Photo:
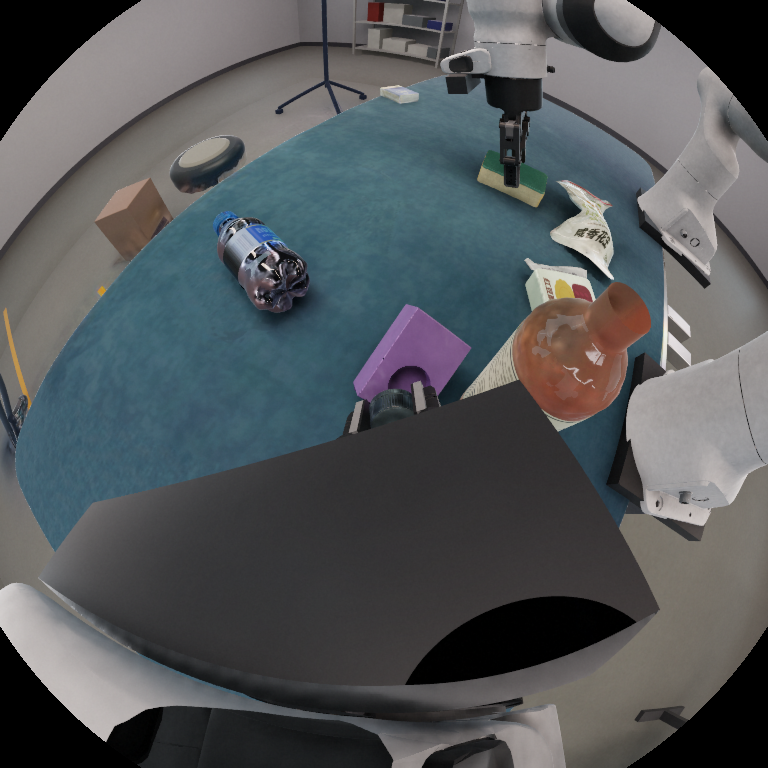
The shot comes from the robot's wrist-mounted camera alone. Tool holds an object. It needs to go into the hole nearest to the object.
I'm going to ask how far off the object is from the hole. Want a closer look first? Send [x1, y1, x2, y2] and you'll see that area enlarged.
[280, 310, 460, 490]
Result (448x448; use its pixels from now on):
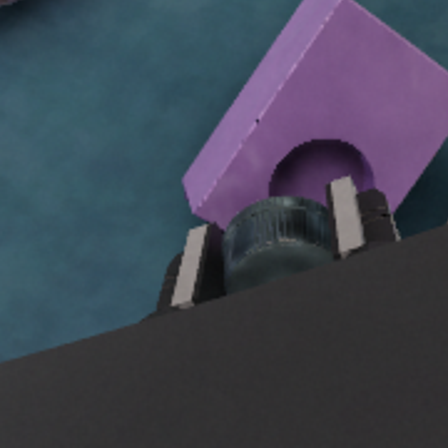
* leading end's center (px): (283, 241)
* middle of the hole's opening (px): (322, 191)
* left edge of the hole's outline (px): (268, 195)
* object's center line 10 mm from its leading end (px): (286, 269)
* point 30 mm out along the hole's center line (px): (352, 229)
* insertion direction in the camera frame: [-0.18, -0.31, 0.93]
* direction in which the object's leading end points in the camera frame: [-0.05, -0.64, 0.77]
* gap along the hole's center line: 25.5 mm
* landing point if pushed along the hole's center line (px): (264, 207)
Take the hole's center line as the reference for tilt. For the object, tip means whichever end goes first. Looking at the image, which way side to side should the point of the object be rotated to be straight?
Left
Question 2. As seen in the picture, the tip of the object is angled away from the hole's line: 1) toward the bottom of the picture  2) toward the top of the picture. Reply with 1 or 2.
2
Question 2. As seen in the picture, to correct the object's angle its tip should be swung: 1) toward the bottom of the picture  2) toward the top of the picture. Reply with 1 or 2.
1
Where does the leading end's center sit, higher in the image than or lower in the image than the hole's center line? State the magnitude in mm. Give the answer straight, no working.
lower, 3.8 mm
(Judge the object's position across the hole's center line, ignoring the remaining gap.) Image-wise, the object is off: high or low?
Low
